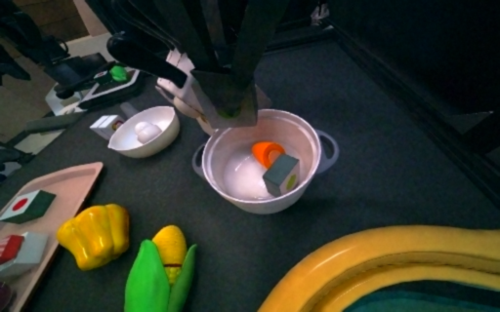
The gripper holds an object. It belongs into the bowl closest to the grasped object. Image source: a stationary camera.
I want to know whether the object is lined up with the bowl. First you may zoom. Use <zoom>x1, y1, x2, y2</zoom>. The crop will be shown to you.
<zoom>160, 50, 380, 270</zoom>
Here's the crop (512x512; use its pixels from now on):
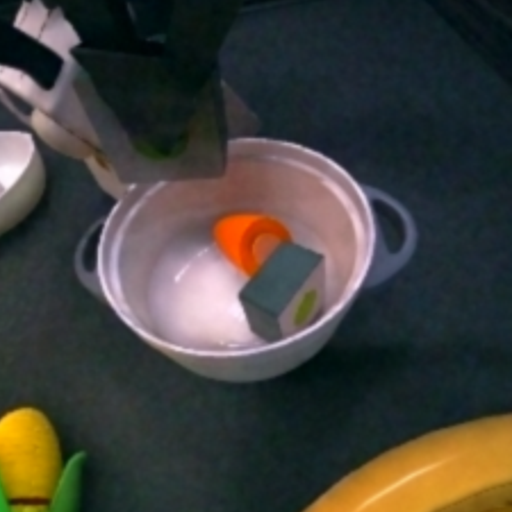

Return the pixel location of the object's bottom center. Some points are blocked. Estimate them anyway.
[176, 161]

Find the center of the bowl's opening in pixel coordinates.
[226, 223]

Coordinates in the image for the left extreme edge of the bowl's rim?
[100, 258]

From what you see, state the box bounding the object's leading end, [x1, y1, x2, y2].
[121, 138, 229, 185]

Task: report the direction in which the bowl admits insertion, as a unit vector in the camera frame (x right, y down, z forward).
[0.19, 0.60, 0.78]

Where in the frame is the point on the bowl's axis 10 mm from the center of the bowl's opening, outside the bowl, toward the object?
[222, 207]

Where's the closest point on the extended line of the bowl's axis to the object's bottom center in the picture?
[211, 157]

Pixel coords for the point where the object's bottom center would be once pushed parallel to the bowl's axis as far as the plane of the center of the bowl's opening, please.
[197, 225]

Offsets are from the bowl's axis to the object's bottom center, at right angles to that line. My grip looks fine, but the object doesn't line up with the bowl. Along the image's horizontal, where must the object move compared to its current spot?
To the right of it.

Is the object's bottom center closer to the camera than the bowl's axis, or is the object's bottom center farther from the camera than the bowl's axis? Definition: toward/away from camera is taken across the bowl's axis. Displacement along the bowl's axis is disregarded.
Farther

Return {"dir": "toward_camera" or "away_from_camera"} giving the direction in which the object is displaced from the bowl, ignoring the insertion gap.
{"dir": "away_from_camera"}

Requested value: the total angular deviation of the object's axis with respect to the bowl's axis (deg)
2
